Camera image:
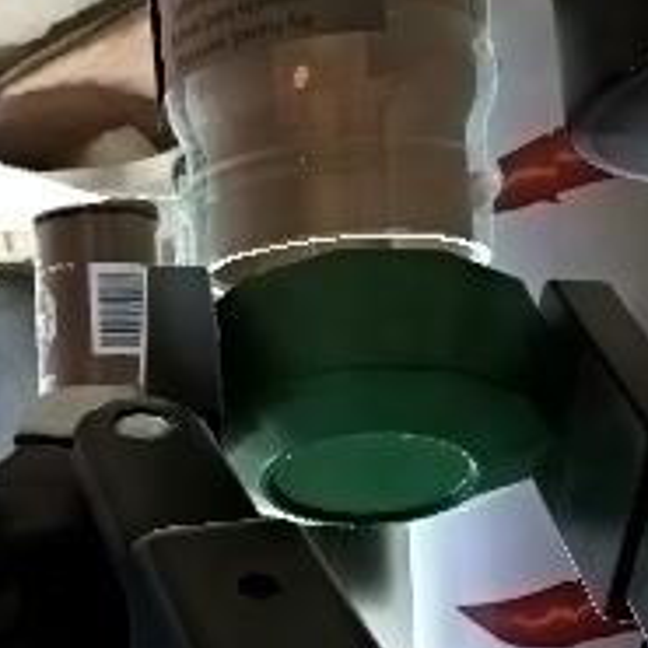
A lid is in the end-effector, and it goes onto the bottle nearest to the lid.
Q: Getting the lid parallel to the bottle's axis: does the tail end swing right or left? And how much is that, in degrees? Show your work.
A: Leading end at [362, 346]
10 mm back along its center line: [367, 422]
If it were straight, that would be at [367, 431]
The difference has a component of 0.1 px left
At about 8.9 px/mm, that's 0.1 / 8.9 = 0.0 mm
Its tail end leans asin(0.0 / 10) = 0° that way
So: 0°
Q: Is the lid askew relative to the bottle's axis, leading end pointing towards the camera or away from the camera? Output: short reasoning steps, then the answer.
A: If it were straight, the lid would be seen about 81° from end-on
It's seen about 59° from end-on
Its tail end leans 81 - 59 = 22° towards the camera, so its leading end points away from the camera
So: away
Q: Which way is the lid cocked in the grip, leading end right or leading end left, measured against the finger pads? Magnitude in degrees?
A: 0°
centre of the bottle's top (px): [341, 271]
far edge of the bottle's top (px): [344, 300]
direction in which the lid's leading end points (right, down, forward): [0.03, -0.90, 0.44]
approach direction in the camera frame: [-0.05, -0.99, 0.09]
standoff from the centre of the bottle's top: 9.1 mm
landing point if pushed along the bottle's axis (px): [357, 269]
